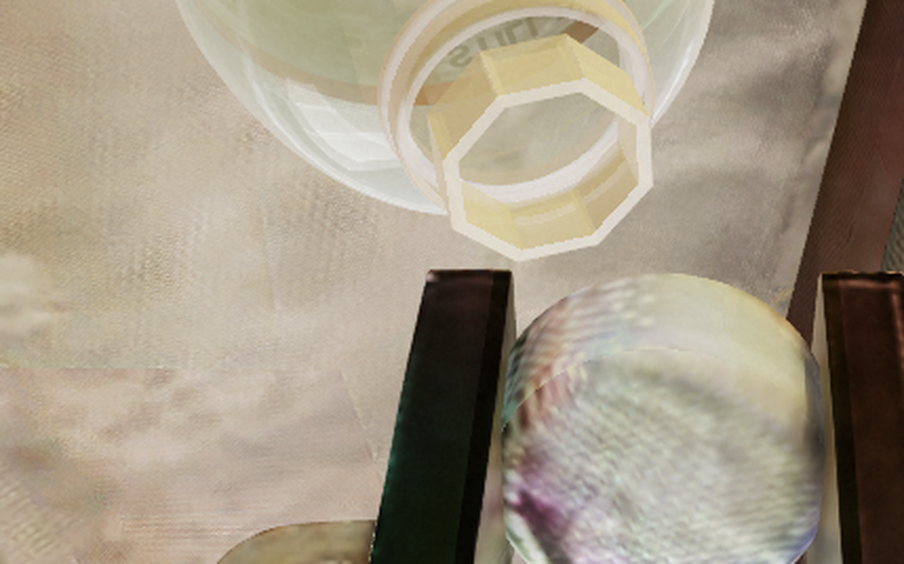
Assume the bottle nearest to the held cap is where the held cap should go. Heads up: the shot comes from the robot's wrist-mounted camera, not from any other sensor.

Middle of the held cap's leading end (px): (660, 412)
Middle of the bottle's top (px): (550, 173)
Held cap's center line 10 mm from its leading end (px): (659, 490)
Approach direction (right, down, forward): [-0.26, -0.66, 0.70]
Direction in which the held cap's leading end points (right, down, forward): [0.04, -0.57, 0.82]
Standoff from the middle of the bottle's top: 3.53 cm
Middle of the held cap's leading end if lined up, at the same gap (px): (655, 428)
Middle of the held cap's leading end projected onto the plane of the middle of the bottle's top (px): (553, 158)
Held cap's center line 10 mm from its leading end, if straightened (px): (697, 501)

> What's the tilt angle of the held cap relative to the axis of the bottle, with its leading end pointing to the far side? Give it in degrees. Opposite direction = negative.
14

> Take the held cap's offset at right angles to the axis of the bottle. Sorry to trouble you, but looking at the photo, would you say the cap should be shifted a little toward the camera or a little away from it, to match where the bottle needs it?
away

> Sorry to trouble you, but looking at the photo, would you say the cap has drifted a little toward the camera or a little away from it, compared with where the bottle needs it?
toward

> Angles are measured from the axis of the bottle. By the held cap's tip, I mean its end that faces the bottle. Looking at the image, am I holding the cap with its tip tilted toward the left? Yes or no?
No
